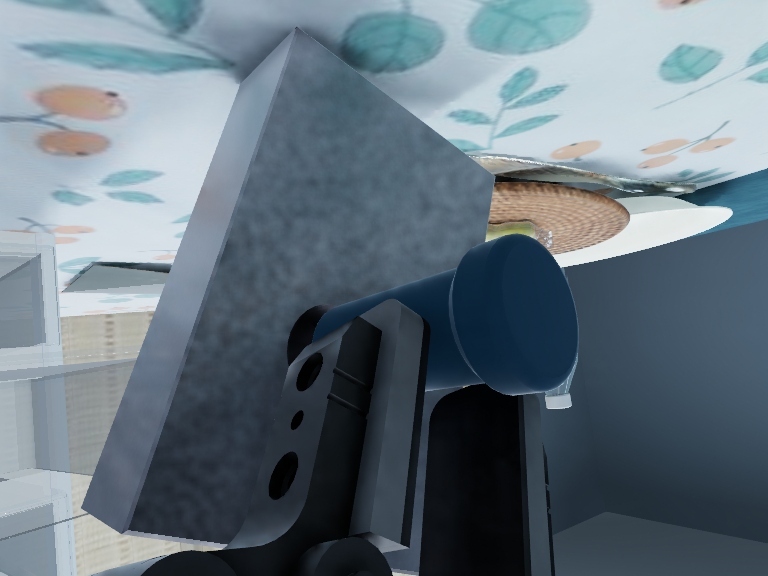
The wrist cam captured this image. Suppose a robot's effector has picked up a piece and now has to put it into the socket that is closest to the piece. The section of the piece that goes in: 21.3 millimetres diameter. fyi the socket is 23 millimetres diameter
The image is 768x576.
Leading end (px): [349, 352]
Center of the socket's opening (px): [330, 353]
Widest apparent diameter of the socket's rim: 100 px
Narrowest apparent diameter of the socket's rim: 82 px
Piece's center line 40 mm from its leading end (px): [499, 318]
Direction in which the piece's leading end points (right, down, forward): [-0.69, 0.23, 0.68]
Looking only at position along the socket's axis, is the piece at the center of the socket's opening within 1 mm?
No
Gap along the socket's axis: 7.0 mm
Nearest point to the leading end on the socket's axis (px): [348, 350]
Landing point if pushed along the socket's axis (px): [332, 354]
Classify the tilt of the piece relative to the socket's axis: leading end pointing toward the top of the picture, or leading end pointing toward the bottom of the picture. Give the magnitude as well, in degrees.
Down, 3.7 degrees
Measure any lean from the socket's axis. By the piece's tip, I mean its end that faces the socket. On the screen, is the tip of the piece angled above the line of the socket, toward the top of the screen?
No
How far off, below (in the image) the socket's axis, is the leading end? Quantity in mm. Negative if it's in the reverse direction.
0.4
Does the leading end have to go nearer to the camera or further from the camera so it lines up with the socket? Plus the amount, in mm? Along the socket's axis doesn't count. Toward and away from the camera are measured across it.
Nearer, 0.3 mm
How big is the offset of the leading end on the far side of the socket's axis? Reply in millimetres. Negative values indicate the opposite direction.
0.3
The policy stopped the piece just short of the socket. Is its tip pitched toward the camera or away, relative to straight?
Its tip is pitched toward the camera.
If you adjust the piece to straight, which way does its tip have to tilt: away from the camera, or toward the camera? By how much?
Away from the camera, 5.8 degrees
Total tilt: 6.9 degrees
